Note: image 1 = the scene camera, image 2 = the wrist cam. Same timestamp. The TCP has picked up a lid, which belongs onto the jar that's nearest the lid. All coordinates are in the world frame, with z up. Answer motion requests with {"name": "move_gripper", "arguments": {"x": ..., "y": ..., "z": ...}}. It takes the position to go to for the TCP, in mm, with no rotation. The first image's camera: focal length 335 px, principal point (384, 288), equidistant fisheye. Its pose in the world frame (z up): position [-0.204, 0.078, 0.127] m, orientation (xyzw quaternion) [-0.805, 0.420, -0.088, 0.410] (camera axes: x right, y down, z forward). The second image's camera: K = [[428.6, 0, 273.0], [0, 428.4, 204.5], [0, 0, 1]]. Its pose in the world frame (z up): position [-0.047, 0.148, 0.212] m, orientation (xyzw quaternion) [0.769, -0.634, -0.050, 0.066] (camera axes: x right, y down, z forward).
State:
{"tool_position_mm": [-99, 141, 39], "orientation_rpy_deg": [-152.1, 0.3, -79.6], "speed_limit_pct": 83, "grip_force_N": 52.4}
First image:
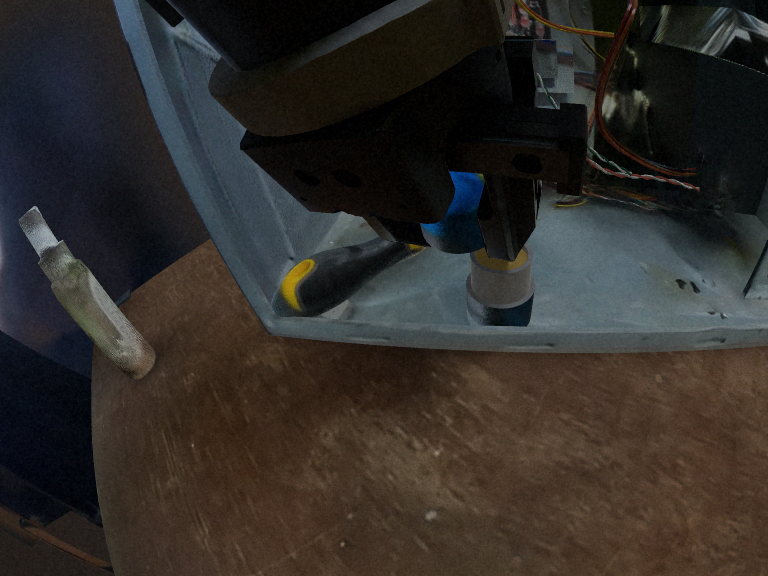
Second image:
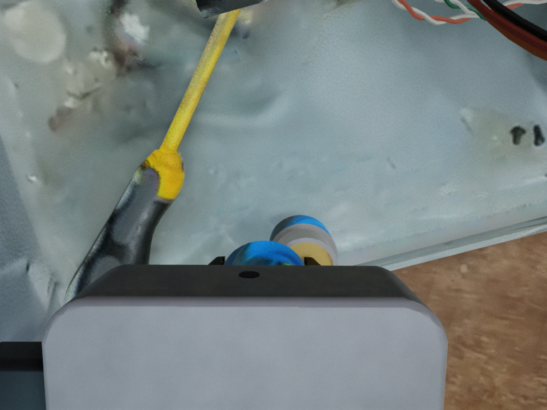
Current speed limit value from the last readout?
83%

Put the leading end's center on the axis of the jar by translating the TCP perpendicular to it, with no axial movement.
{"name": "move_gripper", "arguments": {"x": -96, "y": 124, "z": 39}}
